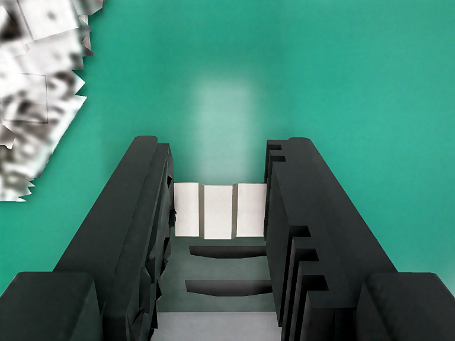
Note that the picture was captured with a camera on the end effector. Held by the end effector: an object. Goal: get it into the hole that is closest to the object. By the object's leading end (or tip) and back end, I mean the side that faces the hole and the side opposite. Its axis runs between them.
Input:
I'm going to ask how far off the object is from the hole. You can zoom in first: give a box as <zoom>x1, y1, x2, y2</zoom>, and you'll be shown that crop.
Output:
<zoom>160, 121, 380, 341</zoom>
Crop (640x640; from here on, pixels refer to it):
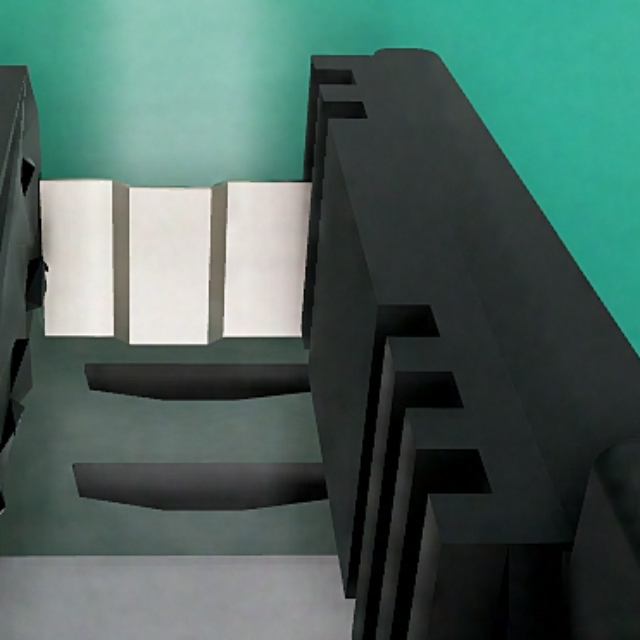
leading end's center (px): [180, 331]
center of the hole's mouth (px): [216, 485]
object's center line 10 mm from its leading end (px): [183, 180]
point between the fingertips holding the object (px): [181, 172]
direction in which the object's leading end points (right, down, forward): [-0.02, 0.92, 0.38]
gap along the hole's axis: 12 mm
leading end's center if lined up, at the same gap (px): [220, 327]
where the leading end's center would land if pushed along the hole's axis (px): [178, 490]

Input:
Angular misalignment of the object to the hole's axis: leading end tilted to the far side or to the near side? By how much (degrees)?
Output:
near side, 1°

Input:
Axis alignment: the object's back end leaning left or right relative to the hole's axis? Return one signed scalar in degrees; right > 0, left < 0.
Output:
0

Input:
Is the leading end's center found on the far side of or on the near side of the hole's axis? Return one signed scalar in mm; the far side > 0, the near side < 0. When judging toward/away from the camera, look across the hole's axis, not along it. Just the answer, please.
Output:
-1
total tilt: 1°
